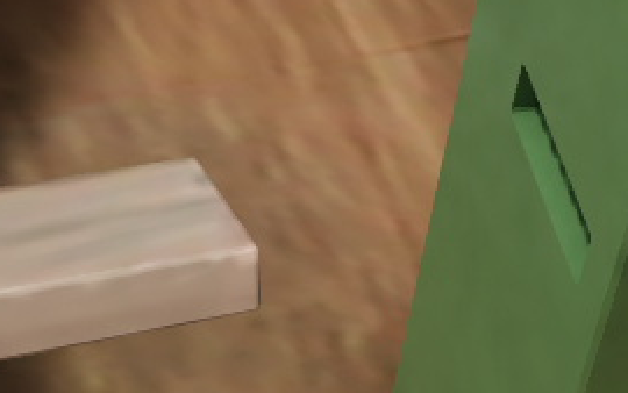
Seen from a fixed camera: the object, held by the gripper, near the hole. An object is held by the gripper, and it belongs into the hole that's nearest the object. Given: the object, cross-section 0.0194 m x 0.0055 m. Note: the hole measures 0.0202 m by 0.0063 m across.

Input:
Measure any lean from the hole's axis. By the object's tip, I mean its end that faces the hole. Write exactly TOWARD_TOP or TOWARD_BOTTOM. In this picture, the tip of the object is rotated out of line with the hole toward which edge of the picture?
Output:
TOWARD_TOP
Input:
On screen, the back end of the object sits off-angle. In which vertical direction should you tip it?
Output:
Up
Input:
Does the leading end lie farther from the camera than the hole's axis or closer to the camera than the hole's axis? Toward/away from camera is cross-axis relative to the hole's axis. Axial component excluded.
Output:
farther
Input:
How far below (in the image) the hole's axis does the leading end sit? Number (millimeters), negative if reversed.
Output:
+2
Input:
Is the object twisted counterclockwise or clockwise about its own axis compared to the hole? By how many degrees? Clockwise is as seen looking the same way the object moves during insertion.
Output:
counterclockwise, 25 deg
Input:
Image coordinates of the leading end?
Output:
(228, 229)
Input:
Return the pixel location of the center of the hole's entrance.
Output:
(549, 172)
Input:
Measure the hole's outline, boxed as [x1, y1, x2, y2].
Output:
[510, 61, 591, 288]
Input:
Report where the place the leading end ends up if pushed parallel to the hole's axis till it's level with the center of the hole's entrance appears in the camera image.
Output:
(542, 196)
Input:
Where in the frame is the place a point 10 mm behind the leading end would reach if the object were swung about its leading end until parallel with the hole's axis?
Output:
(96, 243)
